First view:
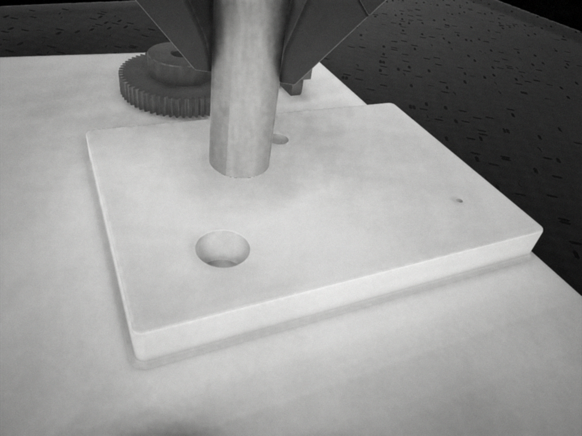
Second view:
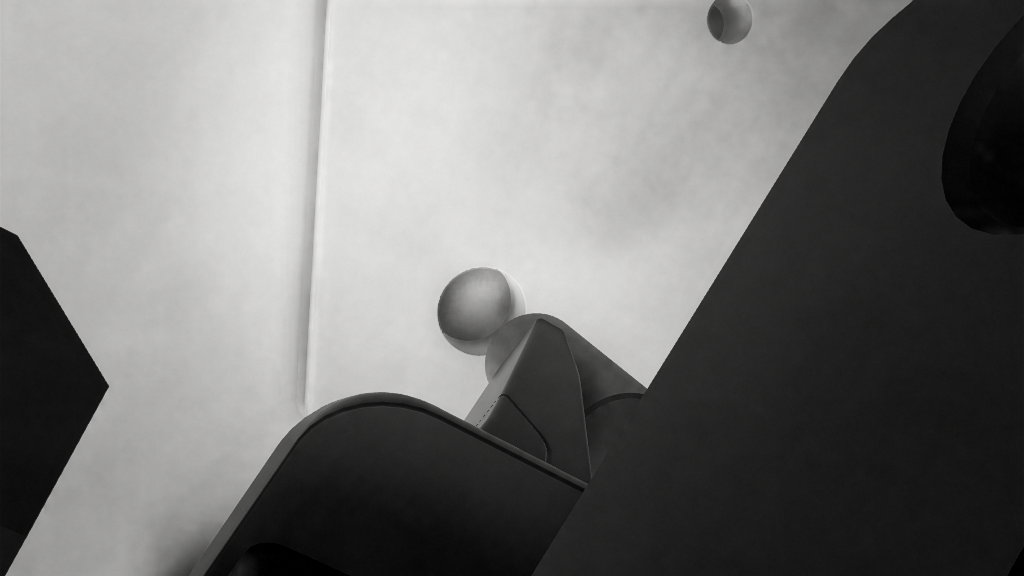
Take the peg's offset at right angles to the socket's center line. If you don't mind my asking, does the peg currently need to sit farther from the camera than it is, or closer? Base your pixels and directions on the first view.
farther

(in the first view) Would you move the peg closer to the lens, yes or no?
No

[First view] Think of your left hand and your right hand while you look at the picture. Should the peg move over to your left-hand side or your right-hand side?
It should move over to the left-hand side.

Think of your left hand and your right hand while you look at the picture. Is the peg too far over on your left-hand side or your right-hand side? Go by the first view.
It's too far over on the right-hand side.
